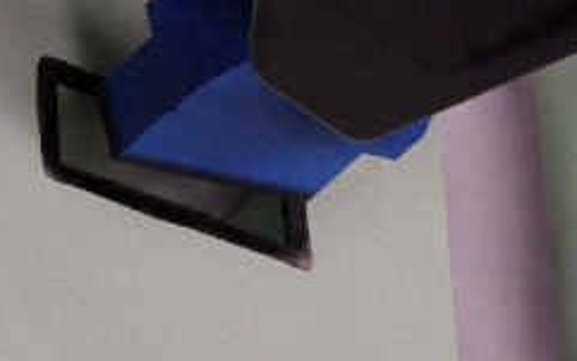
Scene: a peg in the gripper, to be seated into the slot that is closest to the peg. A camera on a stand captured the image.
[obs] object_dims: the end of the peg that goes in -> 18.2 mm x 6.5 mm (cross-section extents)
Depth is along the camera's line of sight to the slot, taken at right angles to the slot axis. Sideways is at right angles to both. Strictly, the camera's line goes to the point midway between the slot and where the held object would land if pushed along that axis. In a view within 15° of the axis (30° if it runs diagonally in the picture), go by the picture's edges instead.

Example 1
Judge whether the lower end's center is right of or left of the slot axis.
Right
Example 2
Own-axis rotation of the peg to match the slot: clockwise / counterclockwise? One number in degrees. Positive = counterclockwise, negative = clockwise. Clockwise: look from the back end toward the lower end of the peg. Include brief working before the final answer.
Across its lower end, its midline runs from [193, 108] to [211, 181]
Matched to the slot, that would run from [200, 110] to [204, 179]
So it's rolled about 11° counterclockwise
Final answer: -11
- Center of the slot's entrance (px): [173, 161]
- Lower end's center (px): [202, 145]
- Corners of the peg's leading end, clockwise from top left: [94, 87], [289, 129], [308, 202], [112, 160]
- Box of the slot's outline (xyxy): [55, 74, 291, 248]
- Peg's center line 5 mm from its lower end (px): [241, 109]
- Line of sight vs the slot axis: 50°
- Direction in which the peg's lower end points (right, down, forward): [-0.56, 0.50, 0.66]
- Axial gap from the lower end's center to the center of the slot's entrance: 3.0 mm
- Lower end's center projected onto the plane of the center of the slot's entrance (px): [179, 167]
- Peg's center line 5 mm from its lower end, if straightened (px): [238, 108]
